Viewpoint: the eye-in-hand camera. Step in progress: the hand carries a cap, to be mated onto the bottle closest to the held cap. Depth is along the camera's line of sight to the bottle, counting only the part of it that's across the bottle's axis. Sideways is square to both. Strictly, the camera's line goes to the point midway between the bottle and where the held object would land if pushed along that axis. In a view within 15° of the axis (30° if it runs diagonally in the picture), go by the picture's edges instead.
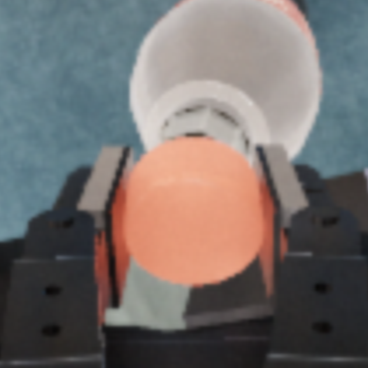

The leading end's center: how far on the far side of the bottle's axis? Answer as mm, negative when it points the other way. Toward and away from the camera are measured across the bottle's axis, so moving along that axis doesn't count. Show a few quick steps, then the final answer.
Leading end at [193, 189], bottle at [194, 173]
Gap along the axis ≈ 5.3 mm
Pushed straight on, it lands at [196, 180]
Its miss has a component of 6.0 px farther from the camera
Scale that way ≈ 3.92 px/mm
Offset = 6.0 / 3.92 = 1.5 mm
So: 1.5
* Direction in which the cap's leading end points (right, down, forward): [-0.07, -0.50, 0.86]
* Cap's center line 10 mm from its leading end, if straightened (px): [185, 208]
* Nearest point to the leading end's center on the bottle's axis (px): [191, 182]
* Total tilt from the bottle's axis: 15°
